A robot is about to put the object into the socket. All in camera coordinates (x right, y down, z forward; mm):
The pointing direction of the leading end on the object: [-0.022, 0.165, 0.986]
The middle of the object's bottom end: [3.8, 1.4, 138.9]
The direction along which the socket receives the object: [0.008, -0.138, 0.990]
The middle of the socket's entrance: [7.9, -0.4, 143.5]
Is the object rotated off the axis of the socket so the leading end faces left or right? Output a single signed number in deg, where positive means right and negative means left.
-2
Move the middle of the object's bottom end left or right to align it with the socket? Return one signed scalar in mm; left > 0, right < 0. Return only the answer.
-4.0
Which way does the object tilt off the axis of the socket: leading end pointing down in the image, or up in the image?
Down
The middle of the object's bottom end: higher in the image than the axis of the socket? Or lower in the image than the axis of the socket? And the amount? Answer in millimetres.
Lower, 1.1 mm
